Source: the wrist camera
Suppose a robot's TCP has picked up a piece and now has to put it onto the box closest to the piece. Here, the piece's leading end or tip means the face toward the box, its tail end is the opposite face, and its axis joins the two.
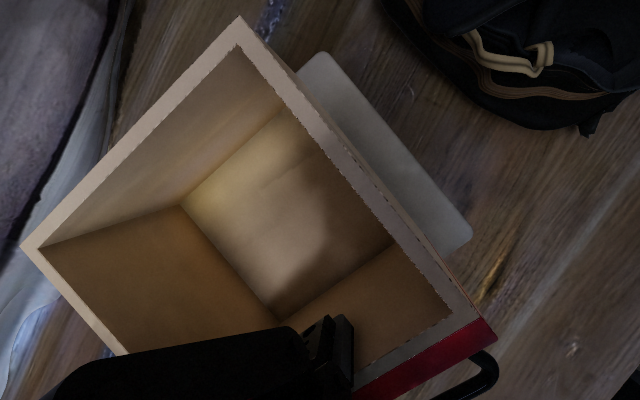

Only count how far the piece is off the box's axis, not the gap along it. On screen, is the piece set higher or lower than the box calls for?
lower

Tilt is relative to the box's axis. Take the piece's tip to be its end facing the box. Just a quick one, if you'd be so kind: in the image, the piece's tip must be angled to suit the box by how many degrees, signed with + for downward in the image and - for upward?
+6°

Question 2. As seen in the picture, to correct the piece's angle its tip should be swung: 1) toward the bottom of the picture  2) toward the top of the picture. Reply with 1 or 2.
1

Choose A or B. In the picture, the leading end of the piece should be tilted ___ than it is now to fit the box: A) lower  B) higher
A

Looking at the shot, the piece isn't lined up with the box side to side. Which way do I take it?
Right

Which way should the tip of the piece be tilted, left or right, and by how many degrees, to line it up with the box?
Right, 2 degrees

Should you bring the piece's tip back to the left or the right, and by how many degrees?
The right, 2°

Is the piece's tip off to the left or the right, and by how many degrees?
The left, 2°
